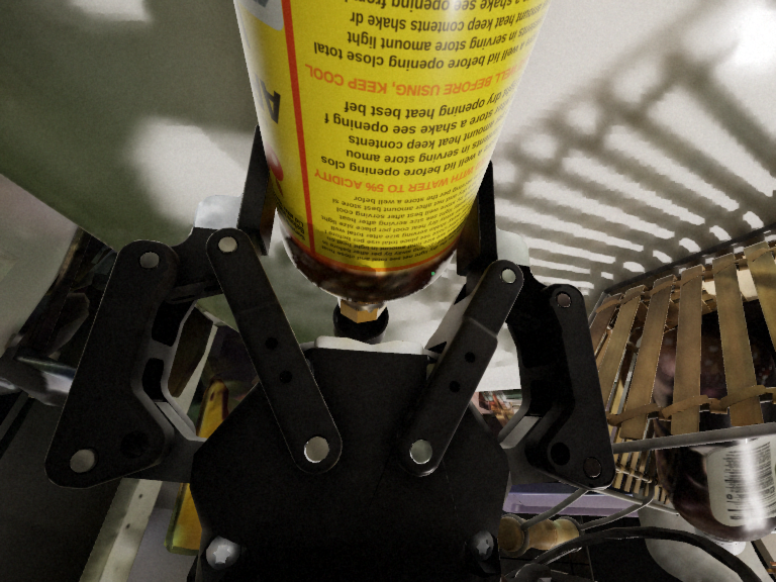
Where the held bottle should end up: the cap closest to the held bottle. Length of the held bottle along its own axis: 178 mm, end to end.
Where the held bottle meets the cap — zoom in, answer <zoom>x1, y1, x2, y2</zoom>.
<zoom>290, 140, 510, 360</zoom>
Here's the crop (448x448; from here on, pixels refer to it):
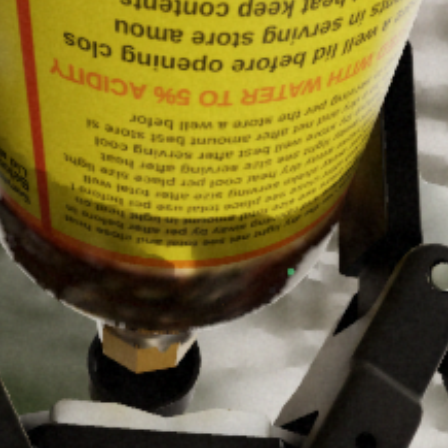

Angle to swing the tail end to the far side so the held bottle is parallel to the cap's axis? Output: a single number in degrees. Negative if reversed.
0

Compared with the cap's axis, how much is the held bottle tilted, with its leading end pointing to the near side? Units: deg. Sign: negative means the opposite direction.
0

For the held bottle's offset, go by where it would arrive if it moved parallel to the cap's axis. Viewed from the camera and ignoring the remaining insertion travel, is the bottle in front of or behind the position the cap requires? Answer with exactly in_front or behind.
behind
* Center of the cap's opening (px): (144, 358)
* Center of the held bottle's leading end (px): (146, 329)
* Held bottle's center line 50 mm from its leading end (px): (155, 202)
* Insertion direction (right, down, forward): [-0.11, 0.54, 0.83]
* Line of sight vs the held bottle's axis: 31°
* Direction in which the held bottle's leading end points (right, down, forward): [-0.10, 0.54, 0.84]
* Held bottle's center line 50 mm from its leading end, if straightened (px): (158, 201)
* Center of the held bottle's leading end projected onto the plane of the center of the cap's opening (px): (143, 352)
